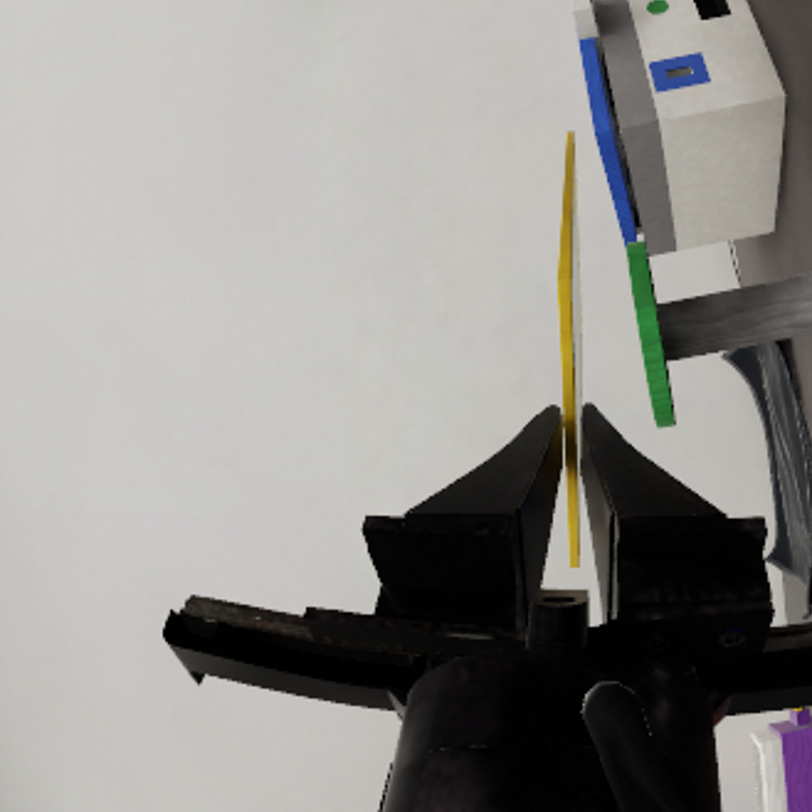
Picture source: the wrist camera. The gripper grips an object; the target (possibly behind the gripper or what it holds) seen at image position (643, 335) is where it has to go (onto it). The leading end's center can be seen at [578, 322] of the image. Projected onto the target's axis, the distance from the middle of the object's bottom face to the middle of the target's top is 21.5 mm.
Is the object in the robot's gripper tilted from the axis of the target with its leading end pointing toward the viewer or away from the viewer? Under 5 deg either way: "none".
Away

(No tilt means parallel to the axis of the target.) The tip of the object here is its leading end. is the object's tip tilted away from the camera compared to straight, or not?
yes

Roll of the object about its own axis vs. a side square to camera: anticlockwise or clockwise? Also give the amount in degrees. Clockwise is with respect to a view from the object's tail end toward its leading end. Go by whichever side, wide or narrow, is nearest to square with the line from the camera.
Clockwise, 30 deg

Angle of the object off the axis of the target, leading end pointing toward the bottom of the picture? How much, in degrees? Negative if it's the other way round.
8

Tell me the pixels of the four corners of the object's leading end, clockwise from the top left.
[574, 131], [582, 343], [579, 568], [570, 278]

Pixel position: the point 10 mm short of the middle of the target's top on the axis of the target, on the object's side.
[617, 340]

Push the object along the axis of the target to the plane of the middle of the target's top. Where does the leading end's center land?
[637, 311]
